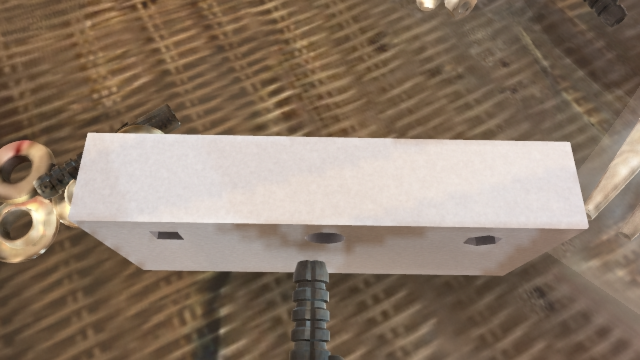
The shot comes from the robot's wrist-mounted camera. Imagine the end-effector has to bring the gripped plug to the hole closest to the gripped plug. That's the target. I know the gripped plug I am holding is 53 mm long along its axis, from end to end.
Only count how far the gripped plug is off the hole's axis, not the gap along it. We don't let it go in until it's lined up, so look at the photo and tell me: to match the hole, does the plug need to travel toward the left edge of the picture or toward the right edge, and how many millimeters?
Toward the right edge, 3.5 mm

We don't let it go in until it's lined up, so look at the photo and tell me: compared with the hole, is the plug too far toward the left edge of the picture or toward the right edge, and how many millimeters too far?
Toward the left edge, 3.5 mm

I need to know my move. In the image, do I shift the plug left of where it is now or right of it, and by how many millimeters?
Right of it, 3.5 mm

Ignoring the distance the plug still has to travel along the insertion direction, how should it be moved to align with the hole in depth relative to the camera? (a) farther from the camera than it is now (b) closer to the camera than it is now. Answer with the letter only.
b

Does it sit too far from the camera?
Yes.

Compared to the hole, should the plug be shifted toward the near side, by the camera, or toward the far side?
Toward the near side, 2.8 mm.
